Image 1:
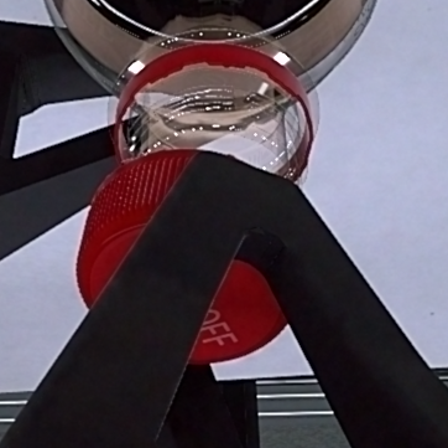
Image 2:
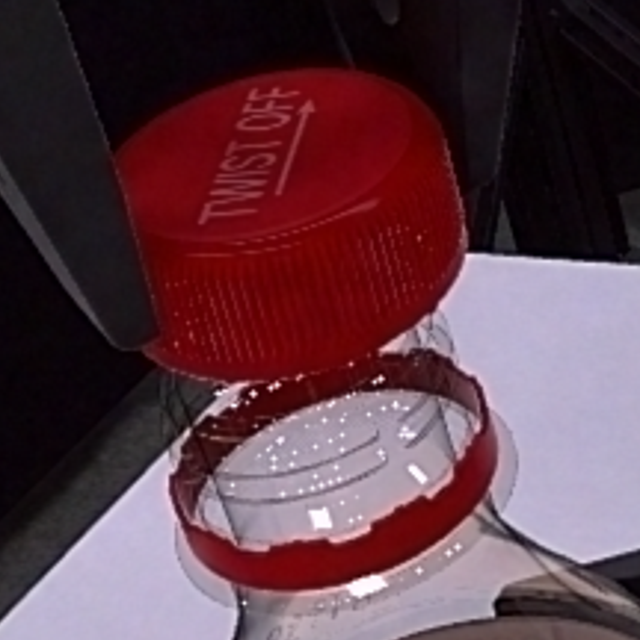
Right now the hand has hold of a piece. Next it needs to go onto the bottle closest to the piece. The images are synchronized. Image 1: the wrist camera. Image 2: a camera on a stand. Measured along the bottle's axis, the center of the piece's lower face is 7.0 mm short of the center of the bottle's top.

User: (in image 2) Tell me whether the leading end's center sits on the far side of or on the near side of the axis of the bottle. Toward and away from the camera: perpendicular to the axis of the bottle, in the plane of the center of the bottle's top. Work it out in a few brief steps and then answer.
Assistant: Image 2: leading end at (295, 273), bottle at (290, 340)
Image 1: leading end at (195, 231), bottle at (215, 193)
Let g be the gap along the axis, d the offset away from image 2's camera, and s the offset to the right in image 2
s ≈ 2.4 mm
In image 2 it looks 5.2 mm out along the axis: 0.87 g + 0.49 d = 5.2
In image 1 it looks -2.9 mm across the axis (right is positive): 0.74 d - 0.67 s = -2.9
Solving: g = 7.0 mm, d = -1.7 mm
Final answer: near side
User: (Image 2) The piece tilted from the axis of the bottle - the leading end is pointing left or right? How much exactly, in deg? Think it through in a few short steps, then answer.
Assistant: Leading end at (295, 273)
10 mm back along its center line: (267, 177)
If it were straight, that would be at (260, 172)
The difference has a component of 5.4 px right
At about 12.17 px/mm, that's 5.4 / 12.17 = 0.4 mm
Its tail end leans asin(0.4 / 10) = 2° that way, so its leading end points left
Final answer: left, 2°
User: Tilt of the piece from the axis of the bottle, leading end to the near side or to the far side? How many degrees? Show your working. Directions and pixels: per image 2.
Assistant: Leading end at (295, 273)
10 mm back along its center line: (267, 177)
If it were straight, that would be at (260, 172)
The difference has a component of 5.8 px to the near side
At about 4.92 px/mm, that's 5.8 / 4.92 = 1.2 mm
Its tail end leans asin(1.2 / 10) = 7° that way, so its leading end points to the far side
Final answer: far side, 7°
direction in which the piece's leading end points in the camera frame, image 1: [0.14, -0.64, 0.76]
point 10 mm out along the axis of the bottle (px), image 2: (256, 244)
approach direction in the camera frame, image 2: [0.28, 0.84, 0.46]
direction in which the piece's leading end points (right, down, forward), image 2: [0.21, 0.80, 0.56]
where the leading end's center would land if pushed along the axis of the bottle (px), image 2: (319, 340)
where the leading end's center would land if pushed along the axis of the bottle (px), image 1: (195, 196)
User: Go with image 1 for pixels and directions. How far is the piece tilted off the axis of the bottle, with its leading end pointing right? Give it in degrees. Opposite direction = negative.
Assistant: 7
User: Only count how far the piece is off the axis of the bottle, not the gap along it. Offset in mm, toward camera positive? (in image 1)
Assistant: -0.6 mm
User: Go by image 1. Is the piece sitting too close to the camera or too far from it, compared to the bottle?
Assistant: Too far
